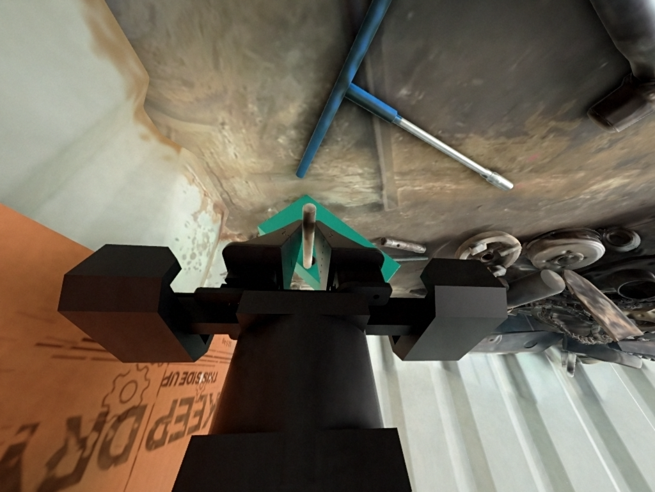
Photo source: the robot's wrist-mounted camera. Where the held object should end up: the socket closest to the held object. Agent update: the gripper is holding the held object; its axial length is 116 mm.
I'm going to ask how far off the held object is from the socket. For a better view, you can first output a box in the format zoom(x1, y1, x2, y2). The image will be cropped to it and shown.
zoom(270, 210, 370, 310)
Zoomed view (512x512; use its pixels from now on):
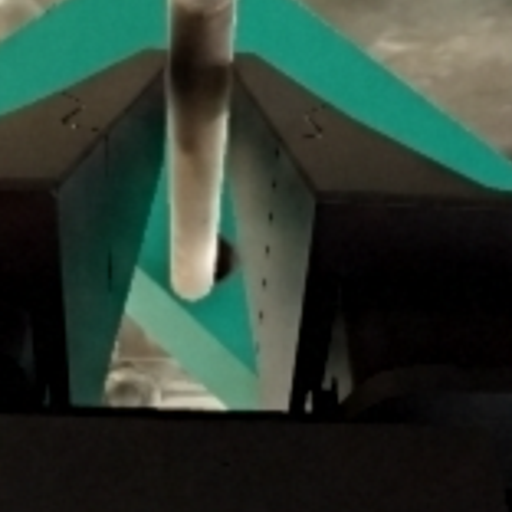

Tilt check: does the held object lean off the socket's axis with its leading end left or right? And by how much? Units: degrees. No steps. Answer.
0 degrees

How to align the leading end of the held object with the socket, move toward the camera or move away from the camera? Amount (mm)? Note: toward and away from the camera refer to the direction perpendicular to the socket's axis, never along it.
away, 9.9 mm

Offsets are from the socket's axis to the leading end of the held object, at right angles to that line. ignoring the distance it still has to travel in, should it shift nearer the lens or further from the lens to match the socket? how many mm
further from the lens, 9.9 mm
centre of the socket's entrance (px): (208, 258)
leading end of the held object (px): (192, 282)
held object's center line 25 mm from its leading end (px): (193, 241)
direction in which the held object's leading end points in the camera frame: [-0.10, 0.46, 0.88]
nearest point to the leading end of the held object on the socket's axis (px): (209, 248)
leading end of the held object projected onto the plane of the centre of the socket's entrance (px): (191, 293)
